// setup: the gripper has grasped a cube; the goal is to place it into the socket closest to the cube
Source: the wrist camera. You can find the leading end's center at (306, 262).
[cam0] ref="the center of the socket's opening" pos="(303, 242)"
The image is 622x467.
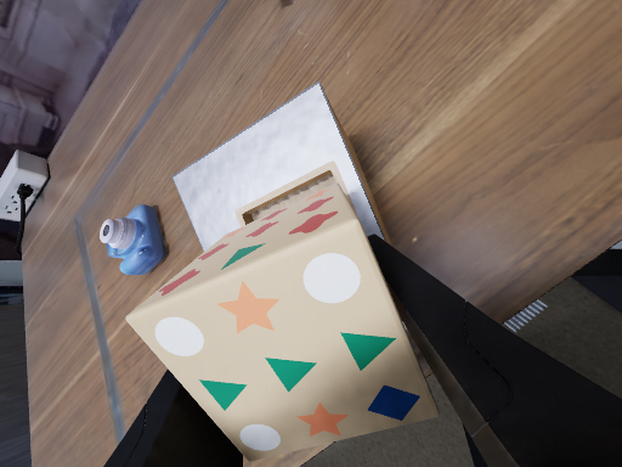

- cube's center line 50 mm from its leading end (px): (293, 348)
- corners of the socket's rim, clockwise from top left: (241, 214), (330, 169), (374, 274), (279, 305)
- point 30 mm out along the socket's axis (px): (281, 253)
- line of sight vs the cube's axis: 27°
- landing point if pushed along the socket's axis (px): (315, 254)
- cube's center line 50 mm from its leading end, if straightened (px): (249, 310)
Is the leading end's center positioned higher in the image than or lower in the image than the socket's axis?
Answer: lower
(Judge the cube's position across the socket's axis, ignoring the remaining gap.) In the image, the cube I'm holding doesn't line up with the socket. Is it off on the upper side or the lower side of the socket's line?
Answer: lower
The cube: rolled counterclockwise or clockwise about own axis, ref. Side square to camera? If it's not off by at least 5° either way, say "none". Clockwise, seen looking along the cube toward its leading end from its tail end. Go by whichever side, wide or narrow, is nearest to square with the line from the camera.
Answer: counterclockwise
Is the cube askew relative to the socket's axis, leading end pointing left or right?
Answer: left
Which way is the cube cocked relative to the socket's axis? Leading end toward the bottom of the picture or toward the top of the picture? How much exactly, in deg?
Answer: up, 12°
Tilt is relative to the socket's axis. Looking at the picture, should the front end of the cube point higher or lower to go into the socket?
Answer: lower
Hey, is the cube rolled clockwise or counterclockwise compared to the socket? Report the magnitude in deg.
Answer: clockwise, 1°
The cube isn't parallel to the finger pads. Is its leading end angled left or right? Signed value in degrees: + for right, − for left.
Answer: 0
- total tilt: 18°
